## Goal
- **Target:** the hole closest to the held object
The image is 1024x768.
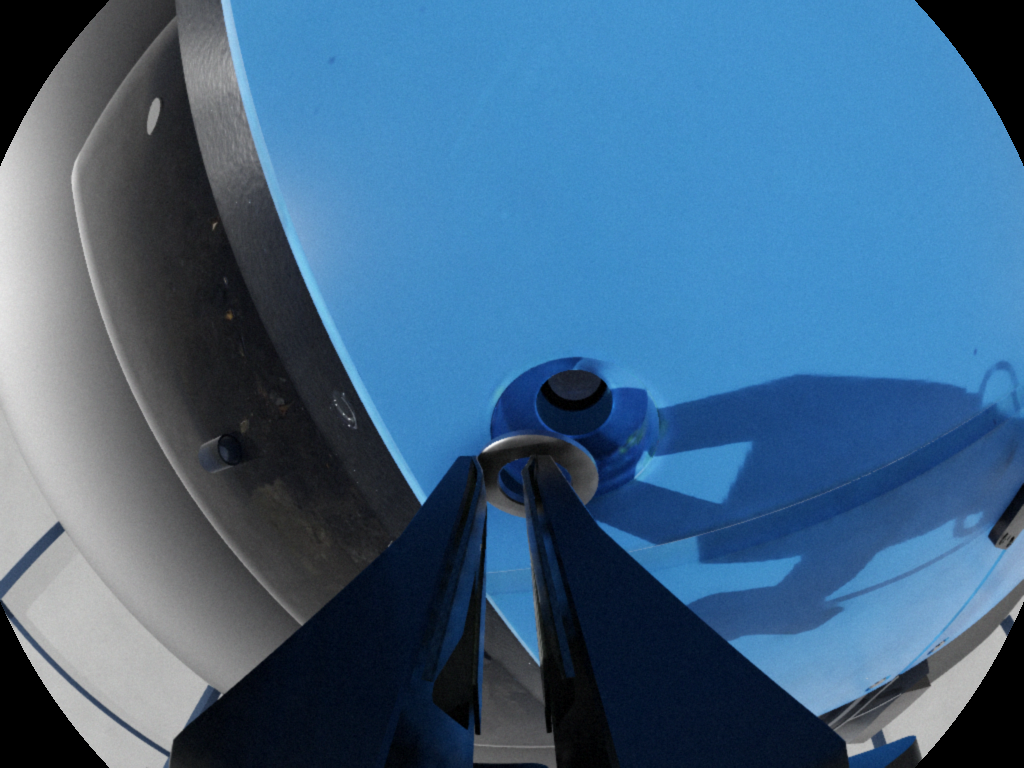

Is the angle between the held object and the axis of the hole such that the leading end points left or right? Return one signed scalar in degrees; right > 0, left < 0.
0

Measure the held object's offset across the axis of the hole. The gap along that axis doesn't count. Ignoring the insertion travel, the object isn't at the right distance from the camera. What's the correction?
Bring it closer to the camera.

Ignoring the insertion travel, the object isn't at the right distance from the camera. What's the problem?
It's too far from the camera.

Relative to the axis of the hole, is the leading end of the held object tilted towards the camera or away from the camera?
towards
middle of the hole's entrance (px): (575, 437)
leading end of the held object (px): (535, 475)
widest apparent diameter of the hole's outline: 168 px
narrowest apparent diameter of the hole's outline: 140 px
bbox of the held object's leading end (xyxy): [474, 428, 598, 512]
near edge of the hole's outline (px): (580, 357)
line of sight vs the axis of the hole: 34°
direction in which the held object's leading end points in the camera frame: [0.12, -0.55, 0.82]
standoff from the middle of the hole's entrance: 3.5 mm
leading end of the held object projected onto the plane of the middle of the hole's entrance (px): (536, 466)
